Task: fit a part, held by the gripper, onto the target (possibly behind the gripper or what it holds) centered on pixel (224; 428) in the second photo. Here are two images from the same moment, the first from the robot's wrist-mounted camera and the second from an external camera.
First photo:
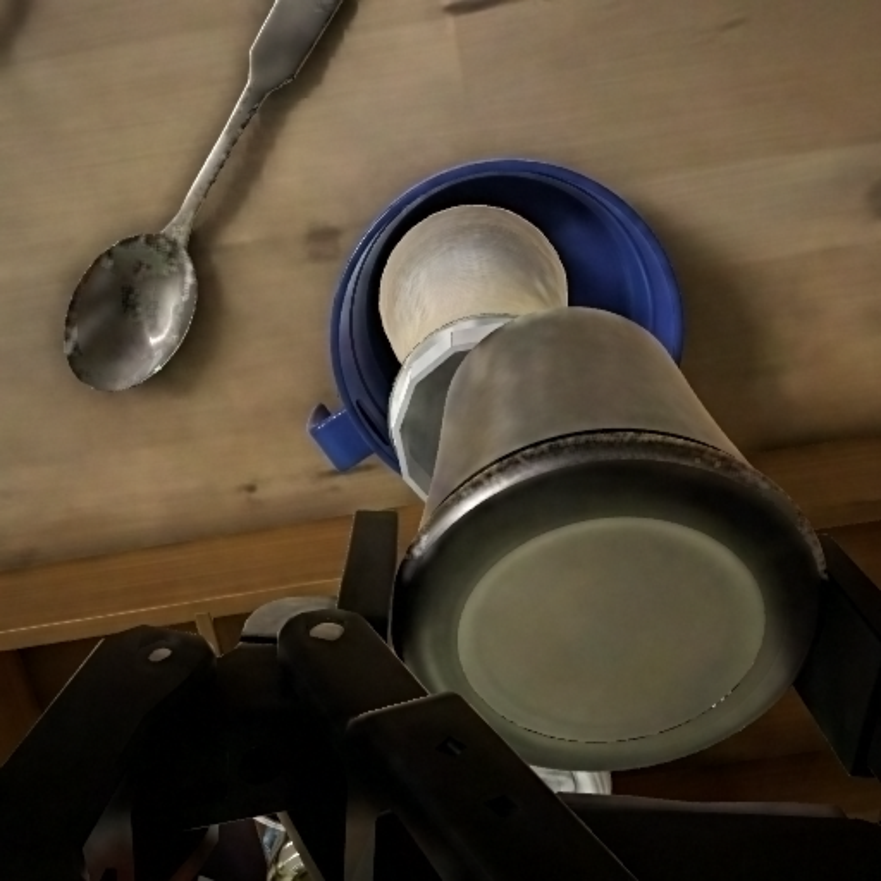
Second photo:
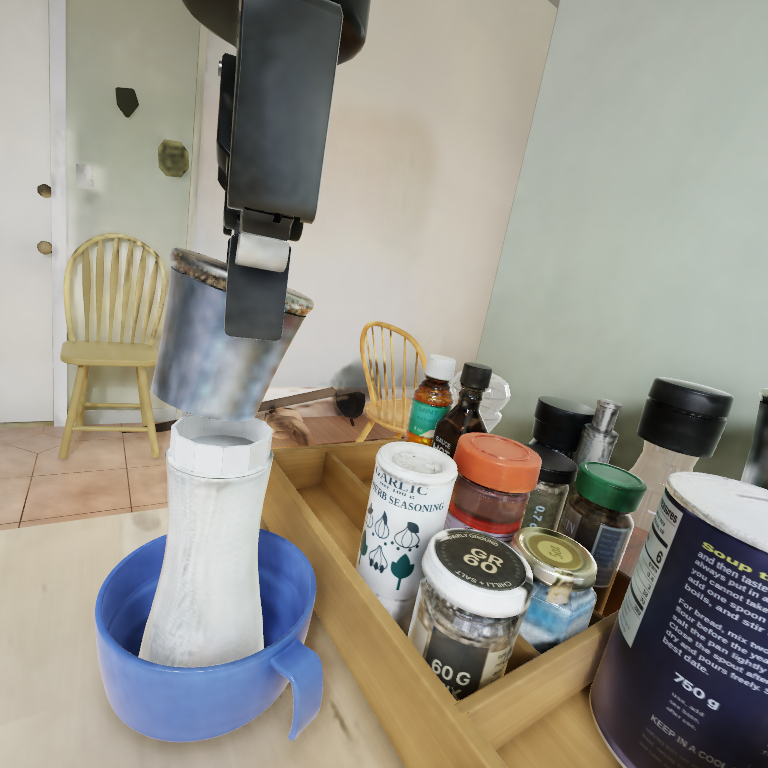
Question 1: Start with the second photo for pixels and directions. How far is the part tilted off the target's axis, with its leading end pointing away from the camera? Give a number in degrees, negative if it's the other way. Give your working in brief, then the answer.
If it were straight, the part would be seen about 71° from end-on
It's seen about 72° from end-on
Its back end leans 72 - 71 = 1° away from the camera, so its leading end points towards the camera
Final answer: -1
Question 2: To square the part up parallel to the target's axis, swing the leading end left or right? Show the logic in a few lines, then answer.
Leading end at [206, 400]
30 mm back along its center line: [225, 341]
If it were straight, that would be at [211, 338]
The difference has a component of 14.8 px right
At about 2.32 px/mm, that's 14.8 / 2.32 = 6.4 mm
Its back end leans asin(6.4 / 30) = 12° that way, so its leading end points left
Final answer: right
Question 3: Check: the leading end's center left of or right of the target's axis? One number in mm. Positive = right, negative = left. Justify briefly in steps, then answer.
Leading end at [206, 400], target at [224, 428]
Gap along the axis ≈ 8.9 mm
Pushed straight on, it lands at [204, 417]
Its miss has a component of 20.3 px left
Scale that way ≈ 2.27 px/mm
Offset = 20.3 / 2.27 = 8.9 mm
Final answer: -8.9
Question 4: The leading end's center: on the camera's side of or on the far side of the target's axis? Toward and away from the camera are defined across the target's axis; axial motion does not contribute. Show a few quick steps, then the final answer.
The second photo: leading end at [206, 400], target at [224, 428]
The first photo: leading end at [563, 415], target at [496, 437]
Let g be the gap along the axis, d the offset away from the second photo's camera, and s the offset to the right in the second photo
s ≈ -8.9 mm
In the second photo it looks 12.8 mm out along the axis: 0.92 g + 0.38 d + 0.01 s = 12.8
In the first photo it looks 14.0 mm across the axis (right is positive): 0.97 d - 0.25 s = 14.0
Solving: g = 9.0 mm, d = 12.1 mm
Final answer: far side
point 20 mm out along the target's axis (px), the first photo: [502, 472]
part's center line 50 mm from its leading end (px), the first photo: [597, 579]
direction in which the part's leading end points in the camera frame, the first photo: [0.00, -0.54, 0.84]
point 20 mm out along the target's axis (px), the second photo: [228, 386]
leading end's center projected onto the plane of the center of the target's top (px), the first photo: [558, 401]
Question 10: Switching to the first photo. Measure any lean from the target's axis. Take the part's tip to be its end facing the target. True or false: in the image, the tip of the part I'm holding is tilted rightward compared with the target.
True
